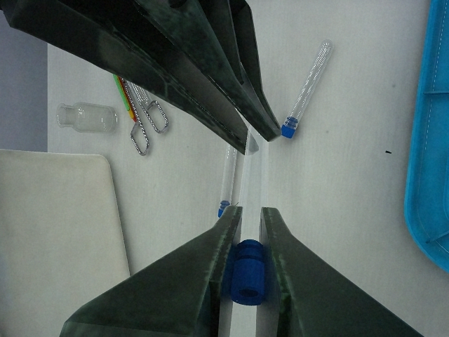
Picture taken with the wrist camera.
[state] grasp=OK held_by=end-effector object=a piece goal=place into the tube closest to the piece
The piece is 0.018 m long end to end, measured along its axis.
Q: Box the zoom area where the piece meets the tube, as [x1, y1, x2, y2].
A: [170, 187, 320, 337]
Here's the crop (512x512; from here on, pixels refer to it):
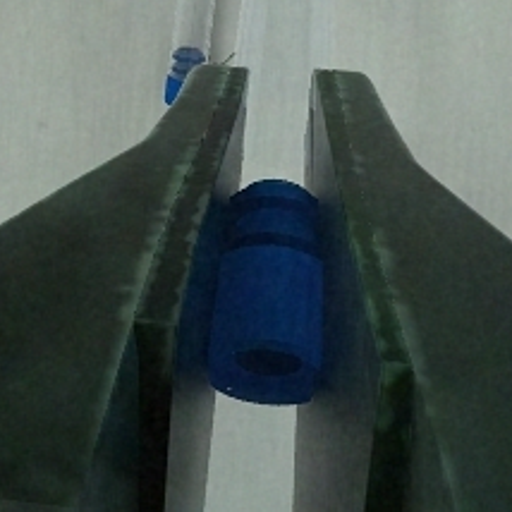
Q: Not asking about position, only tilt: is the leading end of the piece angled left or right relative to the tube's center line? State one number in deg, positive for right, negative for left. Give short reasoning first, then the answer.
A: Leading end at (276, 201)
10 mm back along its center line: (271, 292)
If it were straight, that would be at (270, 287)
The difference has a component of 1.6 px right
At about 10.8 px/mm, that's 1.6 / 10.8 = 0.1 mm
Its back end leans asin(0.1 / 10) = 1° that way, so its leading end points left
=> -1
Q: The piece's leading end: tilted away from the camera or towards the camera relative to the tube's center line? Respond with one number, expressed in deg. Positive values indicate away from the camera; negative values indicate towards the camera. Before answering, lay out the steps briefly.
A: If it were straight, the piece would be seen about 50° from end-on
It's seen about 55° from end-on
Its back end leans 55 - 50 = 5° away from the camera, so its leading end points towards the camera
=> -5
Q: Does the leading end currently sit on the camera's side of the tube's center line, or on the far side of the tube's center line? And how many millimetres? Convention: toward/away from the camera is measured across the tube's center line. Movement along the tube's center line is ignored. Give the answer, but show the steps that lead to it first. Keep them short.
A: Leading end at (276, 201), tube at (279, 131)
Gap along the axis ≈ 9.9 mm
Pushed straight in, it lands at (281, 129)
Its miss has a component of 2.6 px towards the camera
Scale that way ≈ 6.4 px/mm
Offset = 2.6 / 6.4 = 0.4 mm
=> Camera's side, 0.4 mm
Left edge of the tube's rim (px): (232, 127)
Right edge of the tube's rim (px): (327, 136)
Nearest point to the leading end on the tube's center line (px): (274, 204)
